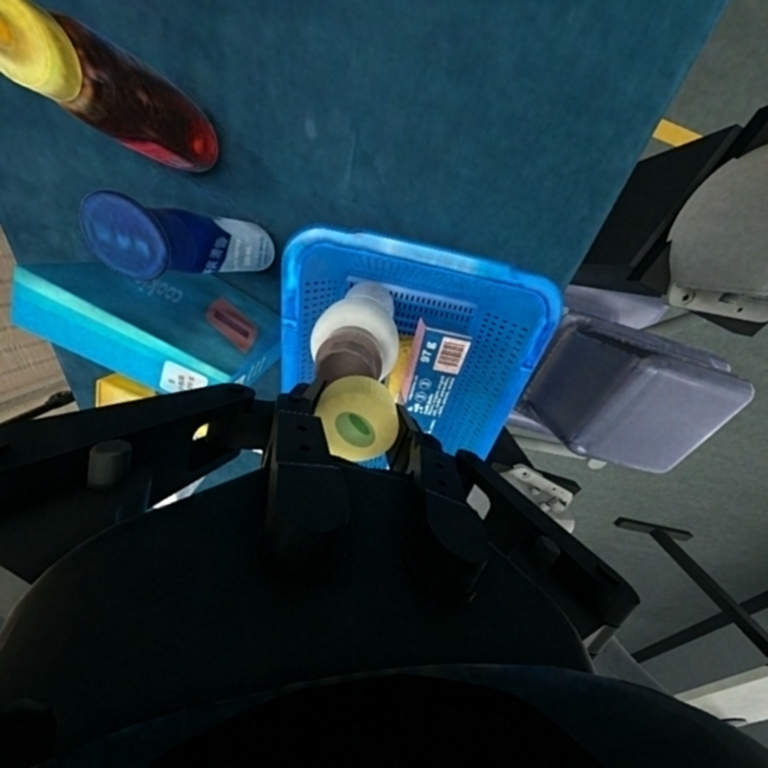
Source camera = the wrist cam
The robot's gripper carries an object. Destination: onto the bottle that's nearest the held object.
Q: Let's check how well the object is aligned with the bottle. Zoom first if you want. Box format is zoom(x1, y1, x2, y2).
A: zoom(290, 320, 440, 470)
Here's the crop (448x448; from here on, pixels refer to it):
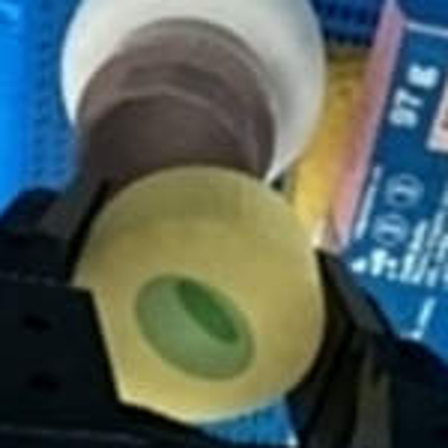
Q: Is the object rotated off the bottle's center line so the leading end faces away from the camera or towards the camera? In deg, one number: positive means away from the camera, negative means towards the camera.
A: 1
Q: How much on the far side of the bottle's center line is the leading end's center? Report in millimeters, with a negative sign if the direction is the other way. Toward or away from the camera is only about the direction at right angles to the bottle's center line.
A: 8.1
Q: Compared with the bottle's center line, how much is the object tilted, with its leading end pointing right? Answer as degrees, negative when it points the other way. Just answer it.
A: -3
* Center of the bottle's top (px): x=164, y=172
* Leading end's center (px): x=202, y=266
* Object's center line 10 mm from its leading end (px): x=198, y=299
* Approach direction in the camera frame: [0.01, -0.46, 0.89]
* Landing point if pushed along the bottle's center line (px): x=210, y=222
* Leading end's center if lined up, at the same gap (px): x=150, y=212
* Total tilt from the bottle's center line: 3°
